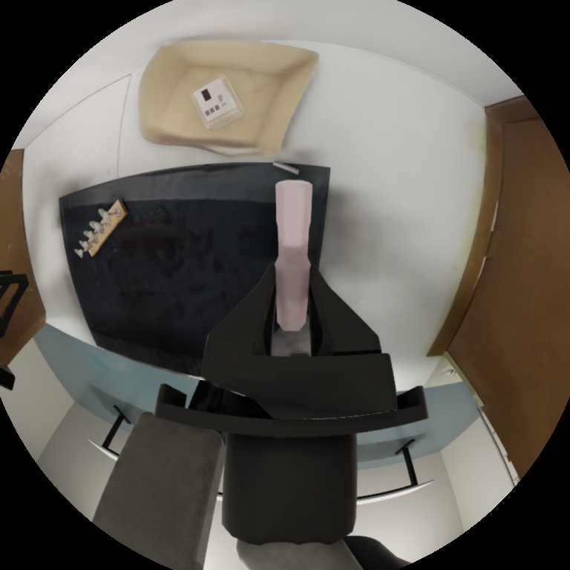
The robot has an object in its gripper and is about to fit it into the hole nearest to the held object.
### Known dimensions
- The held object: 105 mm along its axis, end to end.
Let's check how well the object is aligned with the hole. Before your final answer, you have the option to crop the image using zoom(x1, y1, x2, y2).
zoom(180, 190, 400, 410)
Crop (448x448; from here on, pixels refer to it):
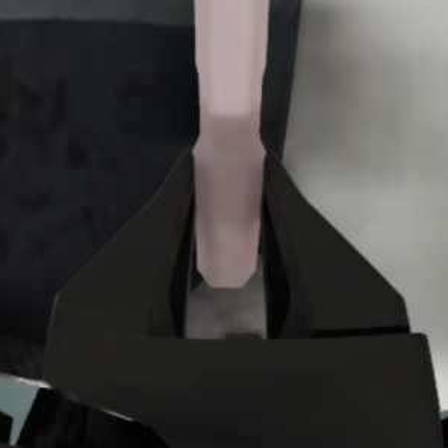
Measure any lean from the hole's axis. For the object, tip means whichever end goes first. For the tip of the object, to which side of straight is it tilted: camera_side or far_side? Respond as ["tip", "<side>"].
["tip", "far_side"]
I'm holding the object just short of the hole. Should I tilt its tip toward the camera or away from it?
Toward the camera.
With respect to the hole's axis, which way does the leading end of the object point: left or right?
Left
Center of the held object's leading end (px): [226, 269]
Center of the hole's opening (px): [243, 351]
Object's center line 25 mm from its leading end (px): [227, 221]
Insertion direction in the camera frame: [0.05, 0.91, 0.42]
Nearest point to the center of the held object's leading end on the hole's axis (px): [242, 272]
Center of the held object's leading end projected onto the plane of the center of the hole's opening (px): [229, 348]
